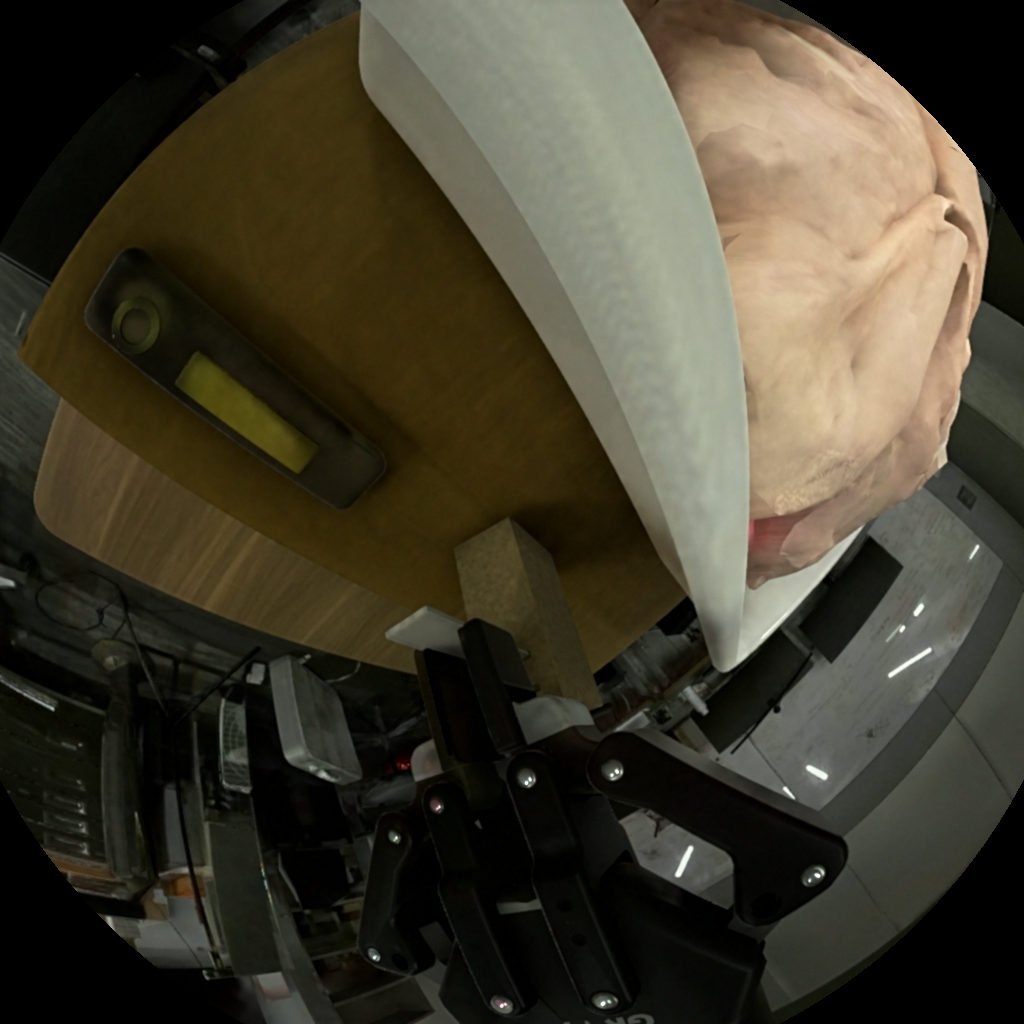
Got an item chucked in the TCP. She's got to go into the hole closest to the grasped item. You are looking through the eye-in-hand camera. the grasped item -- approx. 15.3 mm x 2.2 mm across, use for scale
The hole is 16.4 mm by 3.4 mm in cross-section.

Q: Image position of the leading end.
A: [515, 660]

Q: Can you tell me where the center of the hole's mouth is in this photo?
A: [511, 661]

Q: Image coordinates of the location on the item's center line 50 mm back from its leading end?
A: [420, 627]

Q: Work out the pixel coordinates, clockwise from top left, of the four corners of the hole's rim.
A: [492, 665], [529, 649], [531, 658], [494, 673]

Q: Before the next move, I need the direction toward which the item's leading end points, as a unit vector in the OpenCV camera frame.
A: [0.50, 0.46, 0.73]

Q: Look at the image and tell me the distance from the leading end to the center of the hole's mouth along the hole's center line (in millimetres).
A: 2.3 mm

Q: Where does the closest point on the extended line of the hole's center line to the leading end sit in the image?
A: [508, 660]

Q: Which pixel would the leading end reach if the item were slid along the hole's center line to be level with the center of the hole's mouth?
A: [518, 662]

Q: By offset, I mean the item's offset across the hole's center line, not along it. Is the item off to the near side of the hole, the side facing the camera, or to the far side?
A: near

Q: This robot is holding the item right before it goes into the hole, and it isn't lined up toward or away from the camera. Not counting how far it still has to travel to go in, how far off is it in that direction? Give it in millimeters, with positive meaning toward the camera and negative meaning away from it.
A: +2.8 mm

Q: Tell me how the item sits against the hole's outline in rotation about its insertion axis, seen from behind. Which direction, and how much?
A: Counterclockwise, 7 degrees

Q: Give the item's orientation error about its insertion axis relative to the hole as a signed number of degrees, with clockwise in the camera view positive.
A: -7°
